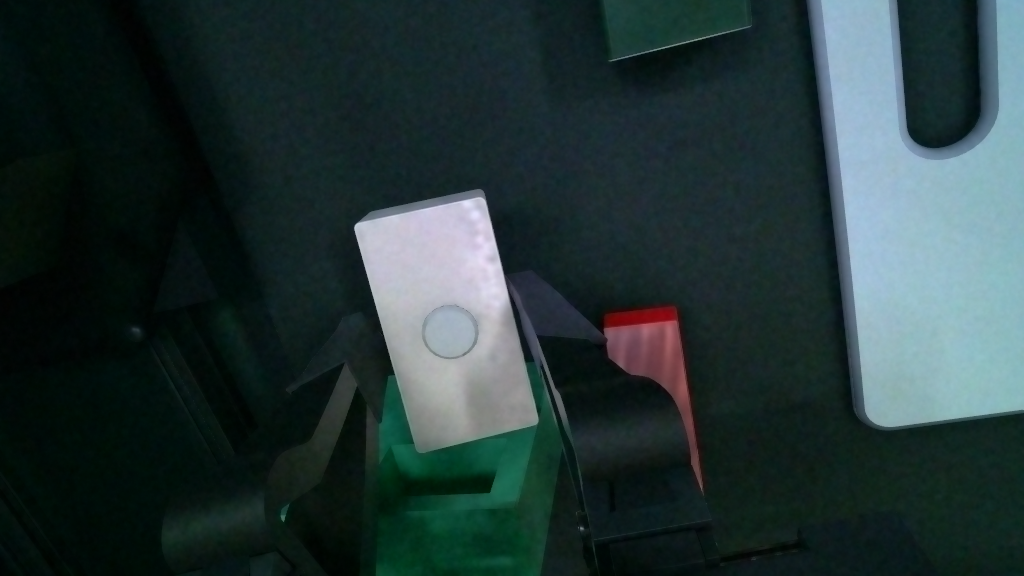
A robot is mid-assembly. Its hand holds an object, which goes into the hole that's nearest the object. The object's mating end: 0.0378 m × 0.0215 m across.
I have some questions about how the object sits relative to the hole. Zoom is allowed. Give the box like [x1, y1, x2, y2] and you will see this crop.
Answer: [370, 30, 890, 550]
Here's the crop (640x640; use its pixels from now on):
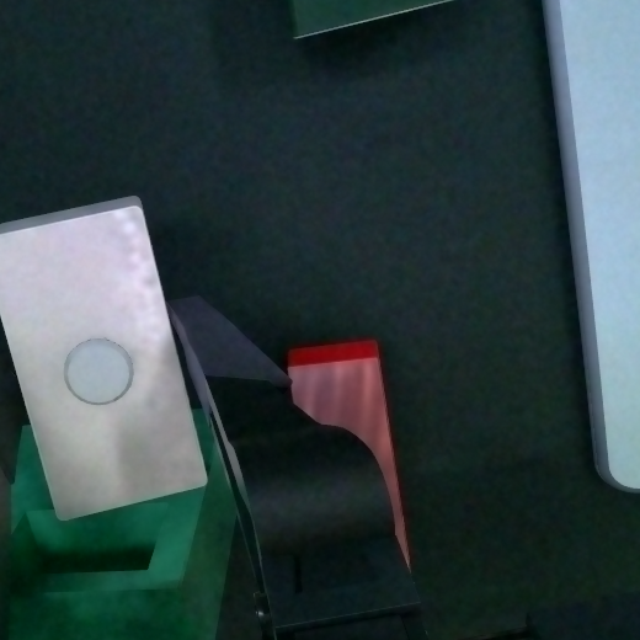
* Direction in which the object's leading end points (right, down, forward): [0.20, 0.94, 0.27]
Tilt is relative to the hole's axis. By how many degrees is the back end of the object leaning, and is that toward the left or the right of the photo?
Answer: 2°, toward the right.
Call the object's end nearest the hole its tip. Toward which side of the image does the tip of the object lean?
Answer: Left
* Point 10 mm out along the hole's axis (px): (71,506)
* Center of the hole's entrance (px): (81,537)
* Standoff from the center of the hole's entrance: 11.4 mm
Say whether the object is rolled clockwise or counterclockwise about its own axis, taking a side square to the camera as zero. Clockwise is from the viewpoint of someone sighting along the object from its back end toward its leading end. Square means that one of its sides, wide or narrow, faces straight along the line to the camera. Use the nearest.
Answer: Clockwise
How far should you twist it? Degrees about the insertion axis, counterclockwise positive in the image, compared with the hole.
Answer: -16
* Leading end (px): (132,485)
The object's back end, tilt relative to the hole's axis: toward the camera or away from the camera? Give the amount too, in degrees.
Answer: 4 degrees away
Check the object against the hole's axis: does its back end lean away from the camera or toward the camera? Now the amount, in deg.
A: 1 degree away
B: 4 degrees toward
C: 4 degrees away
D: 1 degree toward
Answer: C
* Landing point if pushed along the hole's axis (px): (141,521)
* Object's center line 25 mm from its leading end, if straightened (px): (109,399)
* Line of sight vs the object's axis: 62 degrees
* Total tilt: 4 degrees
